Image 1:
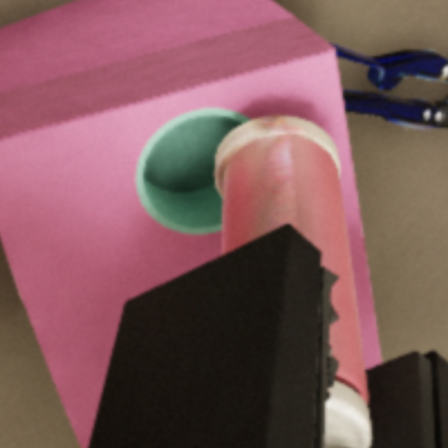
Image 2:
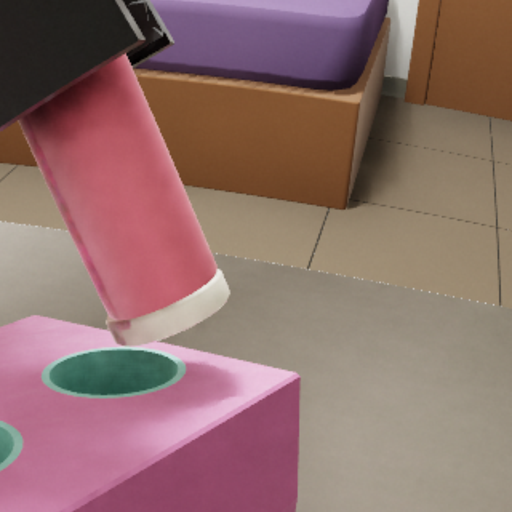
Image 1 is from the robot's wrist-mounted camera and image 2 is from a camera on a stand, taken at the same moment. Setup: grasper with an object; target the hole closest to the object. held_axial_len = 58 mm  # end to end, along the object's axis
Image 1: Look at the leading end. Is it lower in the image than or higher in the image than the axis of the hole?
higher
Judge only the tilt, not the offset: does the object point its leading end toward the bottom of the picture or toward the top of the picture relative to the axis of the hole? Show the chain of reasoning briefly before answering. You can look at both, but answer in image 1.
Leading end at (276, 161)
10 mm back along its center line: (278, 200)
If it were straight, that would be at (295, 185)
The difference has a component of 14.3 px toward the bottom of the picture
At about 5.5 px/mm, that's 14.3 / 5.5 = 2.6 mm
Its rear end leans asin(2.6 / 10) = 15° that way, so its leading end points toward the top of the picture
Final answer: up
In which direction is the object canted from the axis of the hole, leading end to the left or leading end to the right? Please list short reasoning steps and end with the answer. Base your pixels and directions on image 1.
Leading end at (276, 161)
10 mm back along its center line: (278, 200)
If it were straight, that would be at (295, 185)
The difference has a component of 15.2 px to the left
At about 5.92 px/mm, that's 15.2 / 5.92 = 2.6 mm
Its rear end leans asin(2.6 / 10) = 15° that way, so its leading end points to the right
Final answer: right
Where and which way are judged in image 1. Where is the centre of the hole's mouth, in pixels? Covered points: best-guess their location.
(206, 173)
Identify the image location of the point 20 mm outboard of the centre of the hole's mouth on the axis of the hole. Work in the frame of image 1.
(233, 222)
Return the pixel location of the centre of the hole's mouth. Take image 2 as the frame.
(113, 370)
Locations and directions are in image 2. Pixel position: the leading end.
(172, 317)
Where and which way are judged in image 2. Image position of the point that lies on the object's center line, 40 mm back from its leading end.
(73, 96)
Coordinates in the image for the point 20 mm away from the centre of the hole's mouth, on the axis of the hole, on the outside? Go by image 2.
(106, 259)
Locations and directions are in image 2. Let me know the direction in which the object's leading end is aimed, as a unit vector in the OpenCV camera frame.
[0.37, 0.85, 0.38]
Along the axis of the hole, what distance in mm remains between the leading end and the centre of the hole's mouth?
10.5 mm
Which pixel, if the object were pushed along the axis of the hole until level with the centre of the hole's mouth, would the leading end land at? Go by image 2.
(174, 376)
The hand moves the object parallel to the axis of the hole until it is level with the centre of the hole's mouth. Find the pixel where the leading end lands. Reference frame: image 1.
(260, 139)
